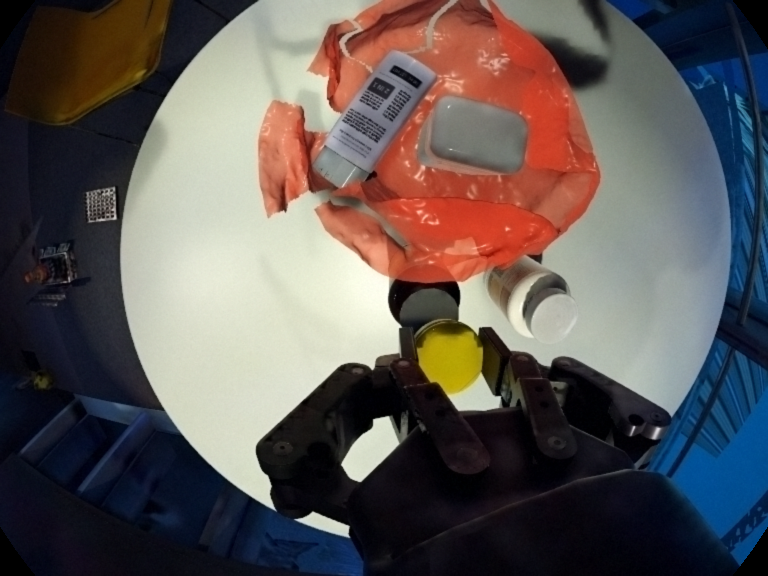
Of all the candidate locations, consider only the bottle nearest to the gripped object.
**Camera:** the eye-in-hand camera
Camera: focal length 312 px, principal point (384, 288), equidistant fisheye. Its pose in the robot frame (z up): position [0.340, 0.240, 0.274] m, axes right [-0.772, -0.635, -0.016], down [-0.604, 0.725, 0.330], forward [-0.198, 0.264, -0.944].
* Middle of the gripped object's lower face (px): (443, 353)
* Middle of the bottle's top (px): (429, 316)
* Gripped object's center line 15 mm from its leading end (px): (449, 360)
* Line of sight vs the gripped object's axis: 16 degrees
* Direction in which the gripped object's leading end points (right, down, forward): [0.00, 0.00, 1.00]
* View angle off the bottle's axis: 26 degrees
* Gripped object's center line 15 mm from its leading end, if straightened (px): (447, 368)
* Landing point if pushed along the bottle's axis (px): (438, 337)
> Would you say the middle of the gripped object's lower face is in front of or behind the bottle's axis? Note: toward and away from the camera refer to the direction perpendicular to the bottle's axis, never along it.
Behind
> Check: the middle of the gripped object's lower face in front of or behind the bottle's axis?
Behind
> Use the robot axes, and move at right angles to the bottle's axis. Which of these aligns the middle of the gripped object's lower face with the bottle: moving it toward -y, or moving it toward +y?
-y
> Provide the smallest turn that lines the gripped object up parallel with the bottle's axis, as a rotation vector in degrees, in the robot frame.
[-15, -11, 0]
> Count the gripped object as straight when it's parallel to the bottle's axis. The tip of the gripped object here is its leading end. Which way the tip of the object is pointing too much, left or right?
It points too much to the left.
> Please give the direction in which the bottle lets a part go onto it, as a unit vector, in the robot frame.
[0.00, 0.00, -1.00]
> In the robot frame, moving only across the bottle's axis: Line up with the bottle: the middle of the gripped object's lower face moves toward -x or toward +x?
+x
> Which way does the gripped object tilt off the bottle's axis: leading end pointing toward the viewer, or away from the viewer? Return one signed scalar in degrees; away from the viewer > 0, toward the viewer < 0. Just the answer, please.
18
